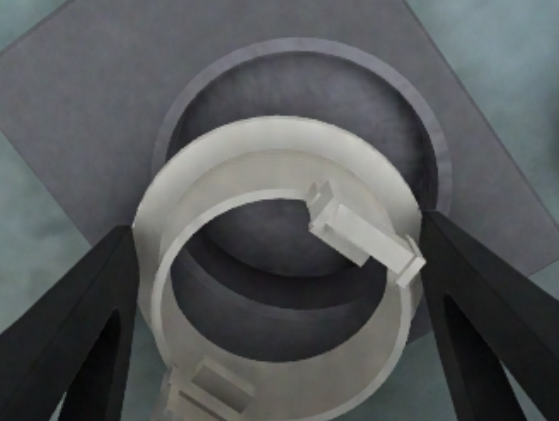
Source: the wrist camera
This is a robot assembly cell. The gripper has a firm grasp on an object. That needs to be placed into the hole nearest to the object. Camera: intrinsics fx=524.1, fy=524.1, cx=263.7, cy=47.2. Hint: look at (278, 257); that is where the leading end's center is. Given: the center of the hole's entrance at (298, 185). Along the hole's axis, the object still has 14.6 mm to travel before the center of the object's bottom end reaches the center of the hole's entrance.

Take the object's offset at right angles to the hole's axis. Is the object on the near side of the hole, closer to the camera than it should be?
No
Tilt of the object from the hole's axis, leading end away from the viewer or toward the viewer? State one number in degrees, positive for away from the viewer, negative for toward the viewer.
1.6
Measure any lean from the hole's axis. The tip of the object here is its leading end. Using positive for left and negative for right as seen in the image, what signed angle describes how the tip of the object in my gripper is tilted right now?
4.1°
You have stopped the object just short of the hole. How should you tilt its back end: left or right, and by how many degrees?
Left, 4.1°
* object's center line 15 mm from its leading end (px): (280, 302)
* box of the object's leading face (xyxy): [130, 114, 426, 390]
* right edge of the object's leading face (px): (425, 263)
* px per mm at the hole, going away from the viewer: 4.0
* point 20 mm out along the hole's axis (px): (297, 228)
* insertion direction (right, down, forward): [0.07, -0.16, 0.98]
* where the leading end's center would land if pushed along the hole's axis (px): (281, 223)
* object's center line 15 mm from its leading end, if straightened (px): (274, 304)
